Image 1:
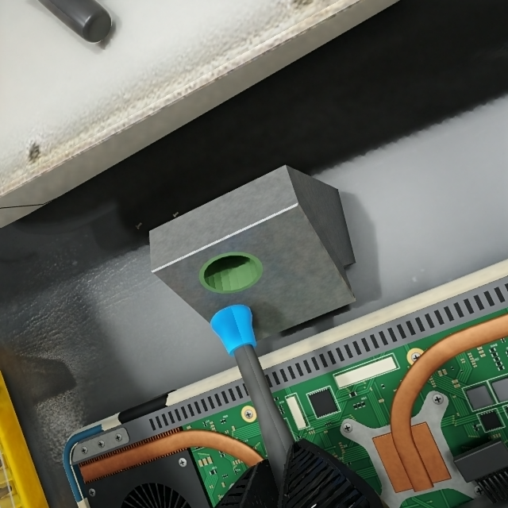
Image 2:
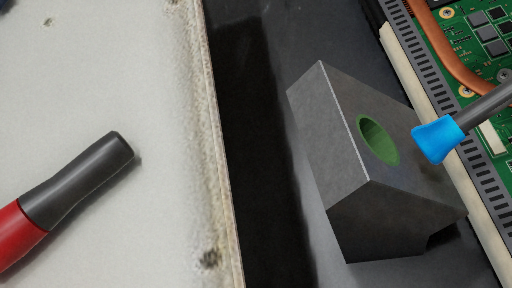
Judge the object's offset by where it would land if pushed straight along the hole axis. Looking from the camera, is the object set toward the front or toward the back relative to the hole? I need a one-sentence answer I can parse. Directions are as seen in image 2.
It is set toward the back.
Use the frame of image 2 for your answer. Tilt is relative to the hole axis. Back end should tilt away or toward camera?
toward
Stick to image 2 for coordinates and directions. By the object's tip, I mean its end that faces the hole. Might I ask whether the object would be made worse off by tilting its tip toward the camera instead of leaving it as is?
Yes
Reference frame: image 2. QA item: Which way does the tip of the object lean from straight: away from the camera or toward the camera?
The tip leans 14° toward the camera.
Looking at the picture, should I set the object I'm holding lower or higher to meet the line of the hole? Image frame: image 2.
higher
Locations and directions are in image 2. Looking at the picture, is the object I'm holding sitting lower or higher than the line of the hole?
lower
